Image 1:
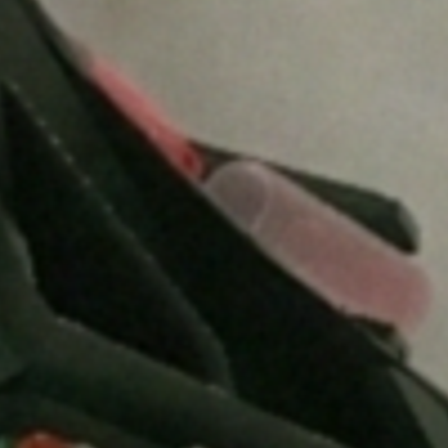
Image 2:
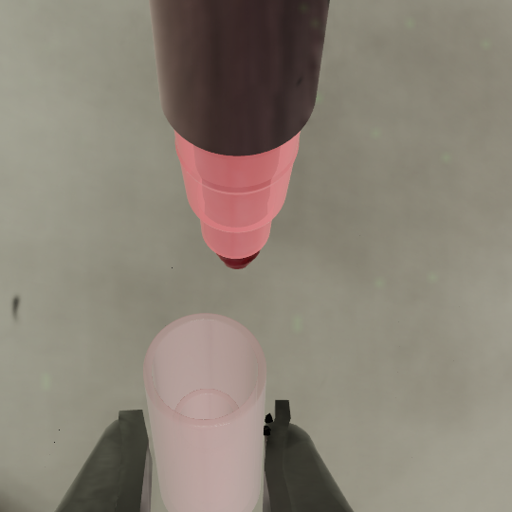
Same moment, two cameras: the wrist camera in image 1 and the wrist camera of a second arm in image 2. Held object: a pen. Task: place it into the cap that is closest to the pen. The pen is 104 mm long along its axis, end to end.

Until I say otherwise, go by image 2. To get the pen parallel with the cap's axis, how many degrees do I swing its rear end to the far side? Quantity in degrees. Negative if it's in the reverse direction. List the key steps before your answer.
If it were straight, the pen would be seen about 28° from end-on
It's seen about 27° from end-on
Its rear end leans 28 - 27 = 1° to the near side, so its leading end points to the far side
So: 1
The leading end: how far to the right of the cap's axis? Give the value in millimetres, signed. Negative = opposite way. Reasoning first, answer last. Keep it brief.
Leading end at [238, 261], cap at [204, 368]
Gap along the axis ≈ 14.1 mm
Pushed straight in, it lands at [237, 324]
Its miss has a component of 33.5 px right
Scale that way ≈ 9.74 px/mm
Offset = 33.5 / 9.74 = 3.4 mm
So: 3.4
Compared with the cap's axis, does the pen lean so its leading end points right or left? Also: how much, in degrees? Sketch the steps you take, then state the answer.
Leading end at [238, 261]
30 mm back along its center line: [242, 60]
If it were straight, that would be at [241, 57]
The difference has a component of 0.7 px right
At about 14.58 px/mm, that's 0.7 / 14.58 = 0.0 mm
Its rear end leans asin(0.0 / 30) = 0° that way
So: 0°
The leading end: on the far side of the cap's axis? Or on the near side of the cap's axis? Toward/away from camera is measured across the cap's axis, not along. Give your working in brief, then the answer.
Image 2: leading end at [238, 261], cap at [204, 368]
Image 1: leading end at [196, 175], cap at [233, 202]
Let g be the gap along the axis, d the offset away from image 2's camera, and s the offset to the right in image 2
s ≈ 3.4 mm
In image 2 it looks 9.7 mm out along the axis: 0.38 g + 0.92 d - 0.04 s = 9.7
In image 1 it looks 5.7 mm out along the axis: 0.7 g - 0.56 d - 0.43 s = 5.7
Solving: g = 14.1 mm, d = 4.9 mm
So: far side
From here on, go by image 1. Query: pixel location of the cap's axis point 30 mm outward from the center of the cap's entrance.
[87, 105]
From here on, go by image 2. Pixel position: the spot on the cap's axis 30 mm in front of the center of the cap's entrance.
[197, 221]
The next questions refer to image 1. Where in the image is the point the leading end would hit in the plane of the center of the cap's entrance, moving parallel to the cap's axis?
[261, 218]
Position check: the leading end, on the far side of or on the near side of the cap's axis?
near side
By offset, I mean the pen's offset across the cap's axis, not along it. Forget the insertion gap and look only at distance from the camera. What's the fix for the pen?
Move it away from the camera.
